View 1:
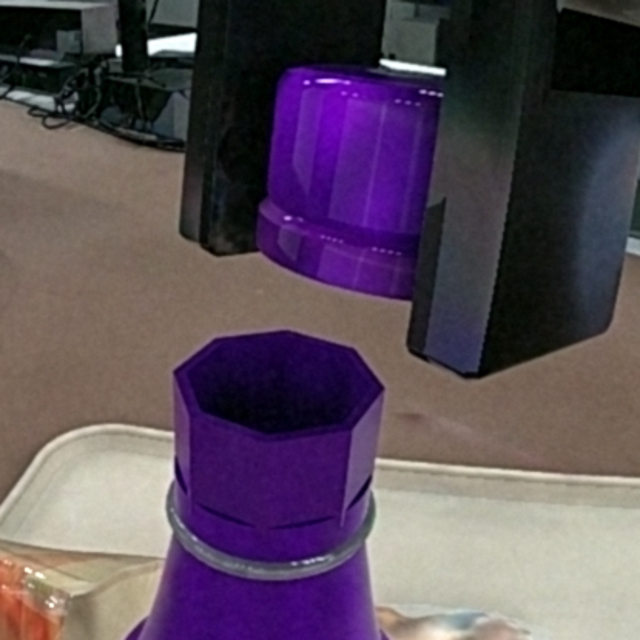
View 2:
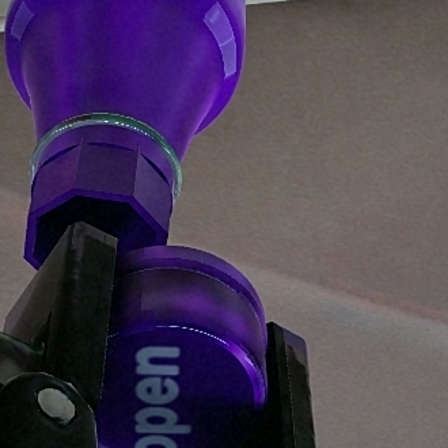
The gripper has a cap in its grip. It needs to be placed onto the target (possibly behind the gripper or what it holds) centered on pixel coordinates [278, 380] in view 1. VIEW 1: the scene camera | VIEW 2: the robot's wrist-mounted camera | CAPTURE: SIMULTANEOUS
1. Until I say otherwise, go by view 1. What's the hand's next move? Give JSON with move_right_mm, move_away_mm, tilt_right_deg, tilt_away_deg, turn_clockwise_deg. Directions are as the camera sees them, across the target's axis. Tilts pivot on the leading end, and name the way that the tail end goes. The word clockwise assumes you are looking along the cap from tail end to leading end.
{"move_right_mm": -12.0, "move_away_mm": 3.5, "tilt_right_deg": -3, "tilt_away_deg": -8, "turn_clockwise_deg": 0}
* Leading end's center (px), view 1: (402, 256)
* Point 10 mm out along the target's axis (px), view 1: (282, 301)
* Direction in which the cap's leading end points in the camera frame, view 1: [-0.09, 0.97, 0.22]
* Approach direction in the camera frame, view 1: [0.00, 0.94, 0.35]
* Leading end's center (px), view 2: (168, 328)
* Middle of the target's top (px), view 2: (95, 246)
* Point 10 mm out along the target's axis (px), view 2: (89, 288)
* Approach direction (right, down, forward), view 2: [-0.01, -0.59, 0.81]
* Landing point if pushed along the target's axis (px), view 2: (173, 250)
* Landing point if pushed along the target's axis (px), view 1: (384, 405)
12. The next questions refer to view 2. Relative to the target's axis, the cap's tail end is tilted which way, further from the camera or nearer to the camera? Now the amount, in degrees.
9.1° nearer
